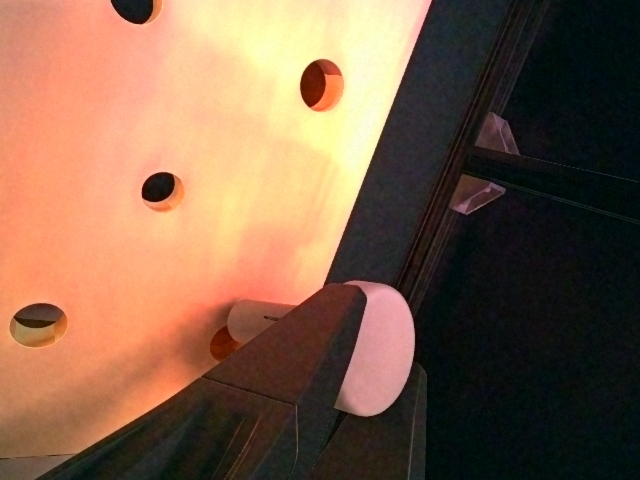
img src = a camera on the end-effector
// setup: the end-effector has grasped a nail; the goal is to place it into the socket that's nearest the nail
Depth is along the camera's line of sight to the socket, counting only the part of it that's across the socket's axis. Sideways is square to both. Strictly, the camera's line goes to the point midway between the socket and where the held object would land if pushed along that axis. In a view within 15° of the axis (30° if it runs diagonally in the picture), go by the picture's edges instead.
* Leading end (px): [244, 320]
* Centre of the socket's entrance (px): [231, 343]
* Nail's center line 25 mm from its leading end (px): [297, 332]
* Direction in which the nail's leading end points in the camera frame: [-0.73, -0.02, 0.68]
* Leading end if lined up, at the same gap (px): [242, 359]
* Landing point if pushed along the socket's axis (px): [232, 305]

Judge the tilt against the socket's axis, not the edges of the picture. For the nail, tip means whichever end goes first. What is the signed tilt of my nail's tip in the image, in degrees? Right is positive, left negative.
-23.3°

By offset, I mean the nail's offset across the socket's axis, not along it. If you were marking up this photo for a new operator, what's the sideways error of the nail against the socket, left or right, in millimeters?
Right, 7.8 mm

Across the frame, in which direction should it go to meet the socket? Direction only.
left

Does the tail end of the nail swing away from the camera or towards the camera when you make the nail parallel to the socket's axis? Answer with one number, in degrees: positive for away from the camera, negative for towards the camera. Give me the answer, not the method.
5.1

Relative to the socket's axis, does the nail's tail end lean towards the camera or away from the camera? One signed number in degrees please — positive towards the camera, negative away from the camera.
5.1

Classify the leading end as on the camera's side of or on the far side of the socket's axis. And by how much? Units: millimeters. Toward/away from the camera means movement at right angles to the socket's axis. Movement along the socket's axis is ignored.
13.0 mm to the camera's side
